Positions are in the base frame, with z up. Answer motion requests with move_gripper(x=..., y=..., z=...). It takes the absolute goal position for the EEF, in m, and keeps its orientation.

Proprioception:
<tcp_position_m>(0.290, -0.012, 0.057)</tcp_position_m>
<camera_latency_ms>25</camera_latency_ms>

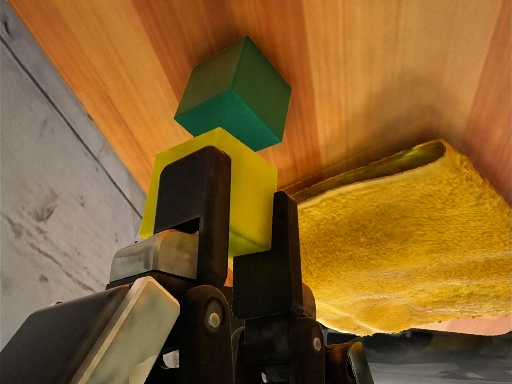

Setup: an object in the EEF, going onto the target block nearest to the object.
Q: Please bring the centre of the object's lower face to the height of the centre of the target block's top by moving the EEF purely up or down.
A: move_gripper(x=0.290, y=-0.012, z=0.039)
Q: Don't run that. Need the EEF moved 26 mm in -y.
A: move_gripper(x=0.290, y=-0.038, z=0.057)
